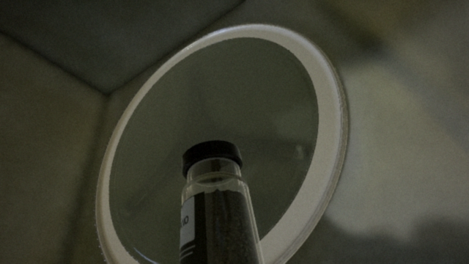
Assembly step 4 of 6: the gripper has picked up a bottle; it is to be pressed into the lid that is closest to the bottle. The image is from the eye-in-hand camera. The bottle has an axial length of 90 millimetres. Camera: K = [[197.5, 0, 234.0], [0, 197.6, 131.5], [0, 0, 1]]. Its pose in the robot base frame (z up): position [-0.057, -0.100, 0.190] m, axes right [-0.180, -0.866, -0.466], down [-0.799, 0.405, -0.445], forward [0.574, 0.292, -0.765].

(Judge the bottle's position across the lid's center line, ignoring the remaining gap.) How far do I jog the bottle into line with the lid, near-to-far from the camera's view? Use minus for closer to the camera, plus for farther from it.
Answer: +2.4 mm
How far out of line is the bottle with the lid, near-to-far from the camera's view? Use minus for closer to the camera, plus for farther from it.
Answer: -2.4 mm
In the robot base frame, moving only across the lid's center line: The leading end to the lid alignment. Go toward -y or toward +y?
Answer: +y
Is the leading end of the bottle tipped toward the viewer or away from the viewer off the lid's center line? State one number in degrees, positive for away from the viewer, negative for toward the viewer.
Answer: 6
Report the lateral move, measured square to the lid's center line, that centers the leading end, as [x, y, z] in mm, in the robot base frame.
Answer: [-0.1, 1.3, -2.0]
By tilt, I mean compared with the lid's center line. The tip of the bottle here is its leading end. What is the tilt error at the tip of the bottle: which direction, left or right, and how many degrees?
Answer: Right, 3°
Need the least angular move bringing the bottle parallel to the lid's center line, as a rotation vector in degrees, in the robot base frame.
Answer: [0, -7, 0]
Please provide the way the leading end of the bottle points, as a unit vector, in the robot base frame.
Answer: [0.99, 0.04, -0.14]
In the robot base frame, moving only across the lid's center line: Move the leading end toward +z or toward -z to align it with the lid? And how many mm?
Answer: 2.0 mm -z
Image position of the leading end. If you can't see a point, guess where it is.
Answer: x=214, y=173
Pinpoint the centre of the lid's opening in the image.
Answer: x=213, y=170
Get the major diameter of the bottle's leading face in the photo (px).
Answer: 52
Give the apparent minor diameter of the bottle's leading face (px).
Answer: 29
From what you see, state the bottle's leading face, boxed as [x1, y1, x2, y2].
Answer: [187, 157, 239, 186]
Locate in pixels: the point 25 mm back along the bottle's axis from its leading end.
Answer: x=217, y=207
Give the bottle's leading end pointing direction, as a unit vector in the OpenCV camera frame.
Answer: [-0.15, -0.71, 0.69]
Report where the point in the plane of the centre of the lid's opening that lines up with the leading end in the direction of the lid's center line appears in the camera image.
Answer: x=213, y=168
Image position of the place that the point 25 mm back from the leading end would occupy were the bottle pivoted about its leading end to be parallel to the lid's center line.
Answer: x=219, y=208
